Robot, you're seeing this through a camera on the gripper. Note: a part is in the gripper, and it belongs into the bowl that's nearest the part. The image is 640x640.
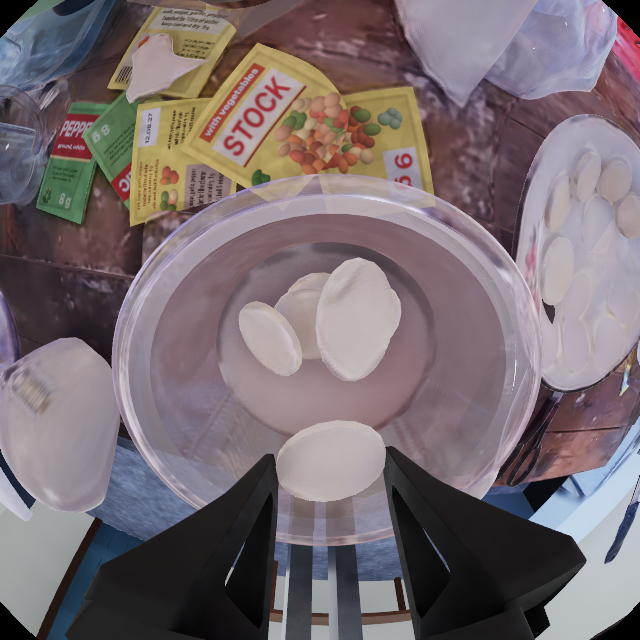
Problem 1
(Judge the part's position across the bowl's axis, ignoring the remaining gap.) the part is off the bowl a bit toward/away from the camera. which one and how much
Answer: away, 8.8 mm
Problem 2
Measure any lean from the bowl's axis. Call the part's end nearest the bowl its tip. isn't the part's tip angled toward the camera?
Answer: no
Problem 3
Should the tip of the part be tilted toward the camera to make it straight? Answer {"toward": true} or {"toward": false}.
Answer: {"toward": true}
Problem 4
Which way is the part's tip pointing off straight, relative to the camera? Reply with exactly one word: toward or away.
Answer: away
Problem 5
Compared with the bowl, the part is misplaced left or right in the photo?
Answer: Left
